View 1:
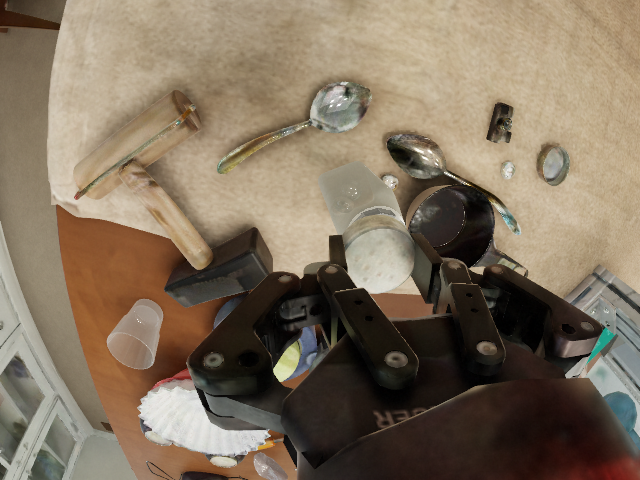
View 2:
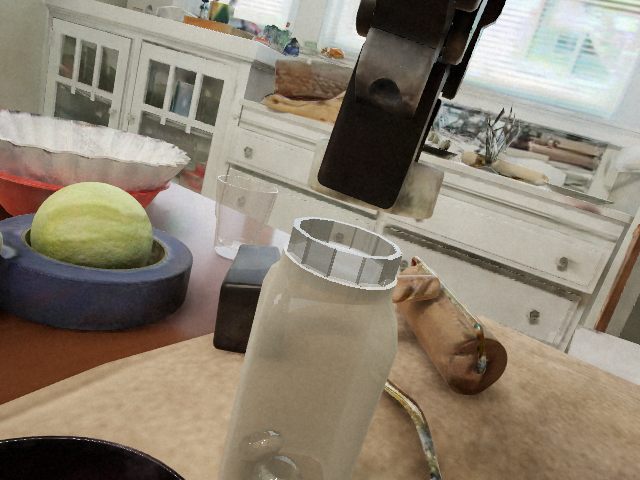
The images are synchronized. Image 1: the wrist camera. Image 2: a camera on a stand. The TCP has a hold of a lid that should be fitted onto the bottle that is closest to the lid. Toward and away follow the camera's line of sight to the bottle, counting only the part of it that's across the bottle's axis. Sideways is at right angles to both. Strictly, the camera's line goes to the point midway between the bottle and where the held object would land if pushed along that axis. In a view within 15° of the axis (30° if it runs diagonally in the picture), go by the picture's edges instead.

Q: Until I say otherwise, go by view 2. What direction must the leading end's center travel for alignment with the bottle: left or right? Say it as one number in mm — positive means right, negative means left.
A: -2.8

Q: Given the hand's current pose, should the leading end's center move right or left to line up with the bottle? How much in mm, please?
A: 2.8 mm left

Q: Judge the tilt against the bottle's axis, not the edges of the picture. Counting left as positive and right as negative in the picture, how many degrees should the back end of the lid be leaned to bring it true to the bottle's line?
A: -2°

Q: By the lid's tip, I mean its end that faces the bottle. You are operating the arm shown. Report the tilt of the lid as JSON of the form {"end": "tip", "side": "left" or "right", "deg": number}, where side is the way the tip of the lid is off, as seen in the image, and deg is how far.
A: {"end": "tip", "side": "right", "deg": 2}

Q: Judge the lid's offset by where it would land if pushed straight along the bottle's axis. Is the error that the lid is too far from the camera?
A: Yes

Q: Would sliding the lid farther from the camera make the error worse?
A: Yes

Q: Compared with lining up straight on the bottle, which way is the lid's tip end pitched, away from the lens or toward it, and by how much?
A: Toward the lens, 5°

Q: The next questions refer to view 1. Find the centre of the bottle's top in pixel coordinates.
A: (380, 241)

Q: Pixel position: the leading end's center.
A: (374, 247)

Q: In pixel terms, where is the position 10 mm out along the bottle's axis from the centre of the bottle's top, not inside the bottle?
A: (384, 249)

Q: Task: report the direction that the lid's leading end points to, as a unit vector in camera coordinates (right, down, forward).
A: [-0.02, -0.48, 0.88]

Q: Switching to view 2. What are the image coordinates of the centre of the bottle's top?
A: (347, 236)

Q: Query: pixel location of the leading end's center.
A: (367, 202)

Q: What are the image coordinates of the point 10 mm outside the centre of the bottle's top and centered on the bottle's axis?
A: (357, 205)

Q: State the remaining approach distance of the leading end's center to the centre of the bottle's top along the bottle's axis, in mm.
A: 11.0 mm

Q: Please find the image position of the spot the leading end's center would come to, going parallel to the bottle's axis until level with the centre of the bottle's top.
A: (357, 234)

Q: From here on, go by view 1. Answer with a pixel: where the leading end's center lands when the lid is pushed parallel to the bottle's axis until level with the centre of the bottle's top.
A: (369, 239)
